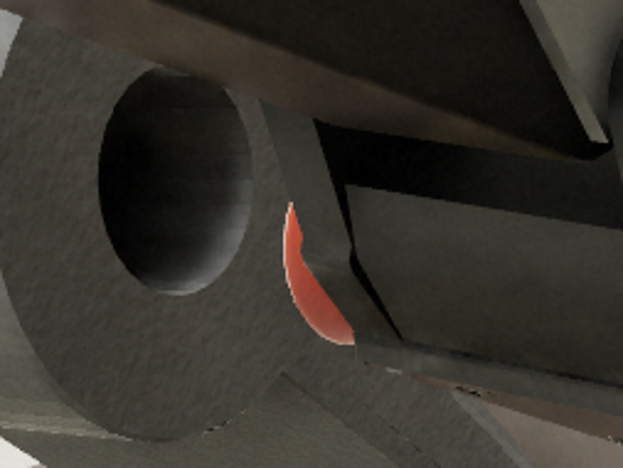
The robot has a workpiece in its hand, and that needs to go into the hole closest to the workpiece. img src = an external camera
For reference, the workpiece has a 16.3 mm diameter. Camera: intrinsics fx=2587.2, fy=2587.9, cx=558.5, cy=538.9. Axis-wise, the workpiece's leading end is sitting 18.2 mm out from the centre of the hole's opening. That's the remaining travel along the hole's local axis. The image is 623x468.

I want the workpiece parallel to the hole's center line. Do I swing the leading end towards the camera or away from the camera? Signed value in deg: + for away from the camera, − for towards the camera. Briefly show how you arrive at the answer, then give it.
Leading end at x=349, y=238
10 mm back along its center line: x=450, y=251
If it were straight, that would be at x=454, y=242
The difference has a component of 3.2 px towards the camera
At about 7.83 px/mm, that's 3.2 / 7.83 = 0.4 mm
Its tail end leans asin(0.4 / 10) = 2° that way, so its leading end points away from the camera
Answer: -2

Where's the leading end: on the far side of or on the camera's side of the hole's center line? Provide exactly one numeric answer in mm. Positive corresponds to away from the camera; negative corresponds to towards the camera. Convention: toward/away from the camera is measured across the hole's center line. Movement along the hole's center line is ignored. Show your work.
Leading end at x=349, y=238, hole at x=178, y=180
Gap along the axis ≈ 18.2 mm
Pushed straight in, it lands at x=173, y=230
Its miss has a component of 4.6 px towards the camera
Scale that way ≈ 8.35 px/mm
Offset = 4.6 / 8.35 = 0.6 mm
Answer: -0.6

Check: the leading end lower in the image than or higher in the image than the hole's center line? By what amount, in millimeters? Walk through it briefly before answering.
Leading end at x=349, y=238, hole at x=178, y=180
Gap along the axis ≈ 18.2 mm
Pushed straight in, it lands at x=173, y=230
Its miss has a component of 51.0 px down in the image
Scale that way ≈ 12.44 px/mm
Offset = 51.0 / 12.44 = 4.1 mm
Answer: lower, 4.1 mm

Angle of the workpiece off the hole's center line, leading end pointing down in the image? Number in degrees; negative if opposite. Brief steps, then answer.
Leading end at x=349, y=238
10 mm back along its center line: x=450, y=251
If it were straight, that would be at x=454, y=242
The difference has a component of 8.8 px down in the image
At about 13.41 px/mm, that's 8.8 / 13.41 = 0.7 mm
Its tail end leans asin(0.7 / 10) = 4° that way, so its leading end points up in the image
Answer: -4
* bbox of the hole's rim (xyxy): [98, 63, 252, 294]
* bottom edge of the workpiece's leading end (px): x=341, y=343
